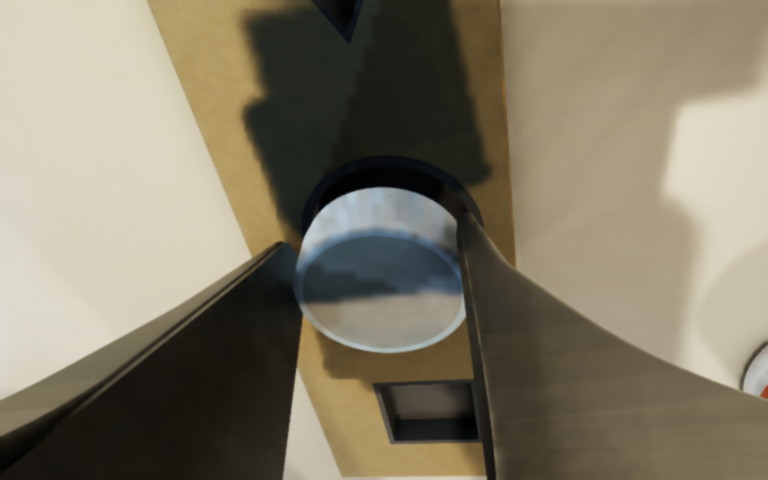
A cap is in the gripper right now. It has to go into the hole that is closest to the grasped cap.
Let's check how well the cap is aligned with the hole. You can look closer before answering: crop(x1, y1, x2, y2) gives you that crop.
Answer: crop(240, 50, 590, 400)
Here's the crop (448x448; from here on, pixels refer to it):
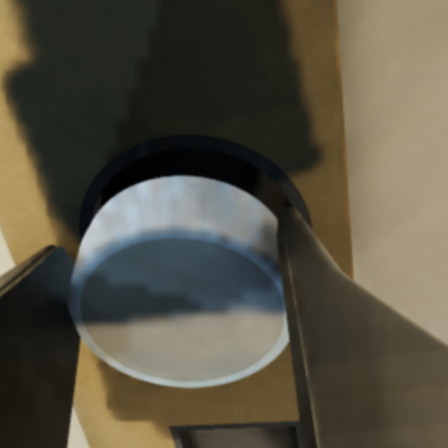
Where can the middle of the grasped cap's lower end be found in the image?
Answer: [187, 260]
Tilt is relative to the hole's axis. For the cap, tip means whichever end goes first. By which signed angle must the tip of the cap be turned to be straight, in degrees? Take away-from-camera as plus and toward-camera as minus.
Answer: +4°
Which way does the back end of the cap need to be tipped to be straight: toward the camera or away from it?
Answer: The back end needs to be tipped toward the camera.
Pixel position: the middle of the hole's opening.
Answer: [194, 240]
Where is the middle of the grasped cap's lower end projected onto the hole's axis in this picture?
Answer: [189, 272]
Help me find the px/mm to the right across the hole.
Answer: 5.0
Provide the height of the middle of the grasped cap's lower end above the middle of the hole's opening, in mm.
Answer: 10 mm
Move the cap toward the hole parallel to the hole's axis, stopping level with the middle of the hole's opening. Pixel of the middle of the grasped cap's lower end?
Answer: [192, 228]
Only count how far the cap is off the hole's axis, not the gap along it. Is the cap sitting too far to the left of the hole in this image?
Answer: Yes
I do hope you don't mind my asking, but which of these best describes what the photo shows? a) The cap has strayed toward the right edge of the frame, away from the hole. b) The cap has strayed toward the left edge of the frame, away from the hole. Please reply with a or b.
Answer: b
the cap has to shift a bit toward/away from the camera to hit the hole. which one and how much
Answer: away, 3 mm
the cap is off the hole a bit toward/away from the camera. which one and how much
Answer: toward, 3 mm
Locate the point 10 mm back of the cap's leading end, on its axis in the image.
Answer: [183, 298]
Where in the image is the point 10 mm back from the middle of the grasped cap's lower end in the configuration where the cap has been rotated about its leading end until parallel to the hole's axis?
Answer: [181, 295]
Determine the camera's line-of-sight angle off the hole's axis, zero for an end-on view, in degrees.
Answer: 36°
